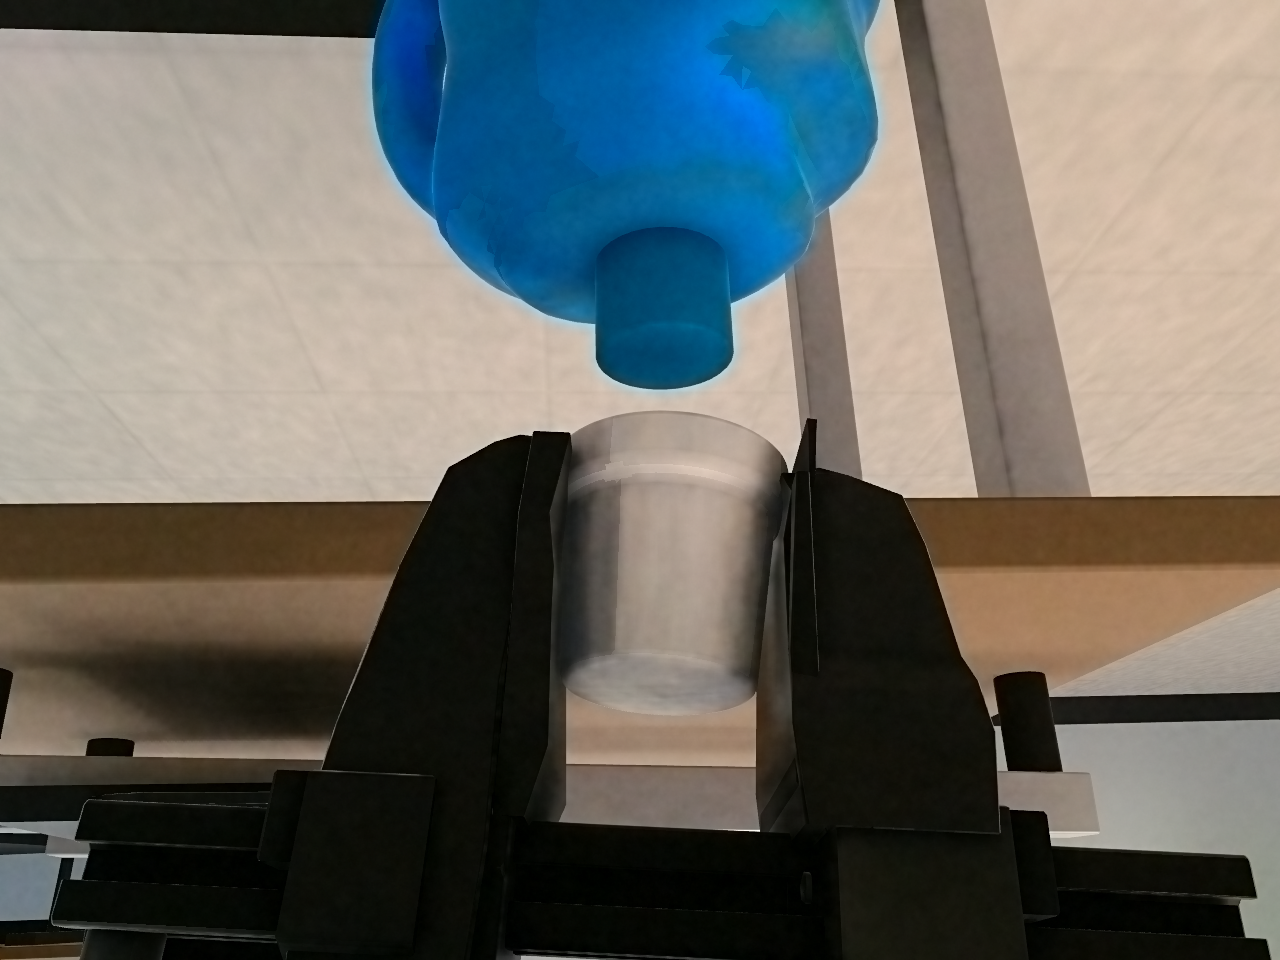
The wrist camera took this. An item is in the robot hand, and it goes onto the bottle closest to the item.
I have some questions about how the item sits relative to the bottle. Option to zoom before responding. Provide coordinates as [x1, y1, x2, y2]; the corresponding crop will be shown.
[350, 120, 970, 740]
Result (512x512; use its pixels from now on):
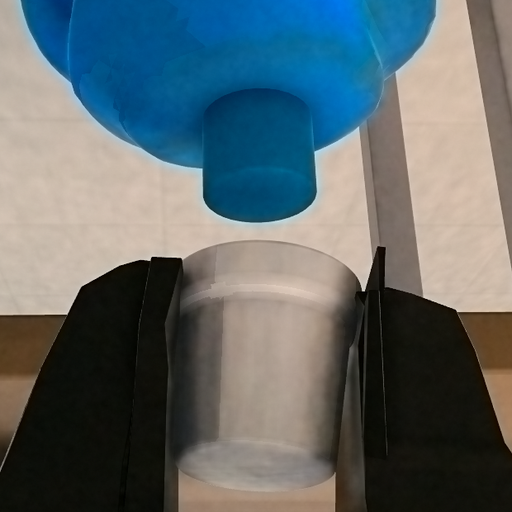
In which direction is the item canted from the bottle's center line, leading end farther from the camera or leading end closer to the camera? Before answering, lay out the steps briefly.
Leading end at (264, 289)
20 mm back along its center line: (256, 437)
If it were straight, that would be at (272, 442)
The difference has a component of 4.1 px closer to the camera
At about 1.89 px/mm, that's 4.1 / 1.89 = 2.2 mm
Its back end leans asin(2.2 / 20) = 6° that way, so its leading end points farther from the camera
So: farther
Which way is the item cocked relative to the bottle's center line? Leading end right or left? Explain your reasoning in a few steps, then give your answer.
Leading end at (264, 289)
20 mm back along its center line: (256, 437)
If it were straight, that would be at (272, 442)
The difference has a component of 15.6 px left
At about 8.4 px/mm, that's 15.6 / 8.4 = 1.9 mm
Its back end leans asin(1.9 / 20) = 5° that way, so its leading end points right
So: right
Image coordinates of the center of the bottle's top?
(260, 198)
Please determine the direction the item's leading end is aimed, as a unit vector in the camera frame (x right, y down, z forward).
[0.07, -0.88, 0.47]
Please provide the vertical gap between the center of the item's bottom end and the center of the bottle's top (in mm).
13.3 mm
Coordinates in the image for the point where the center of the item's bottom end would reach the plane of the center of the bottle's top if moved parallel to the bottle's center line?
(260, 198)
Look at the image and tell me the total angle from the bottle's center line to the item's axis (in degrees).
8°
